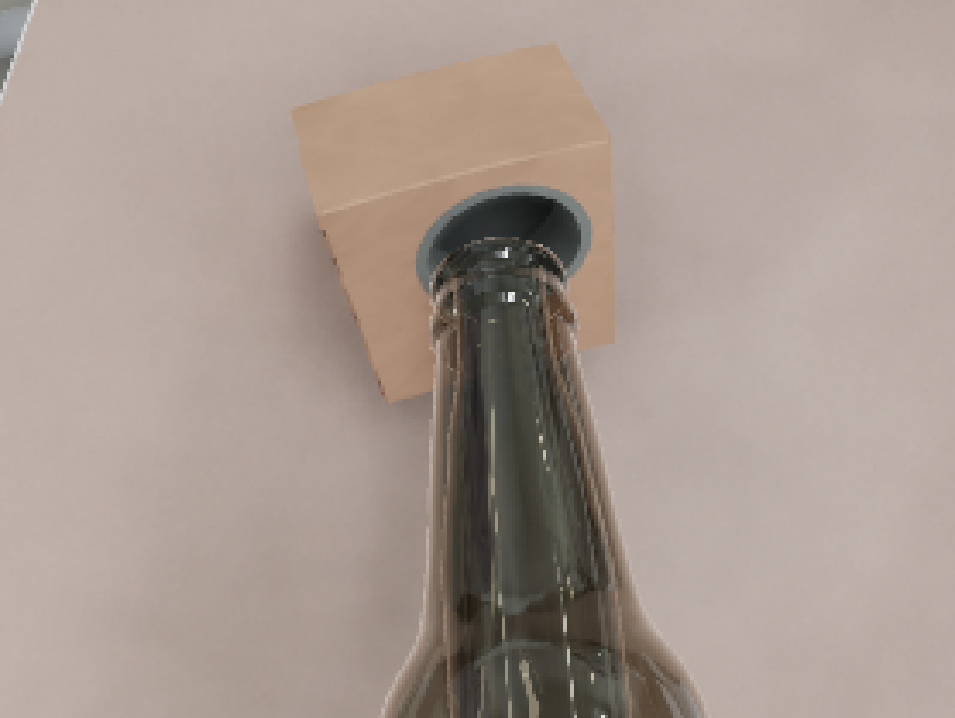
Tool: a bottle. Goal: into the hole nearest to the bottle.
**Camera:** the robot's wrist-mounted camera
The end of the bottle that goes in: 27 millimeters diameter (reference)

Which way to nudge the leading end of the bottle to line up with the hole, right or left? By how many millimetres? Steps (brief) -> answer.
Leading end at (497, 277), hole at (505, 252)
Gap along the axis ≈ 4.4 mm
Pushed straight in, it lands at (492, 262)
Its miss has a component of 15.8 px left
Scale that way ≈ 5.25 px/mm
Offset = 15.8 / 5.25 = 3.0 mm
Final answer: 3.0 mm right
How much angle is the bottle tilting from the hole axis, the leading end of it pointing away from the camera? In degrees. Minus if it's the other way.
-2
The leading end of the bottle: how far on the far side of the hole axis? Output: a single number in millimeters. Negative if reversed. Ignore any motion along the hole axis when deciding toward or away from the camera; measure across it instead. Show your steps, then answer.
Leading end at (497, 277), hole at (505, 252)
Gap along the axis ≈ 4.4 mm
Pushed straight in, it lands at (492, 262)
Its miss has a component of 5.1 px farther from the camera
Scale that way ≈ 3.51 px/mm
Offset = 5.1 / 3.51 = 1.5 mm
Final answer: 1.5
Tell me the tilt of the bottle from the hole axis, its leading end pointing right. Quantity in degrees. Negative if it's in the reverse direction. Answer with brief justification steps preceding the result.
Leading end at (497, 277)
50 mm back along its center line: (521, 505)
If it were straight, that would be at (575, 487)
The difference has a component of 57.9 px left
At about 6.05 px/mm, that's 57.9 / 6.05 = 9.6 mm
Its back end leans asin(9.6 / 50) = 11° that way, so its leading end points right
Final answer: 11
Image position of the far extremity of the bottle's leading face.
(513, 315)
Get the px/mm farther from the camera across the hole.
3.5
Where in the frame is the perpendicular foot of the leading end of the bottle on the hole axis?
(511, 267)
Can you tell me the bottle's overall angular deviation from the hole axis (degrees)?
11
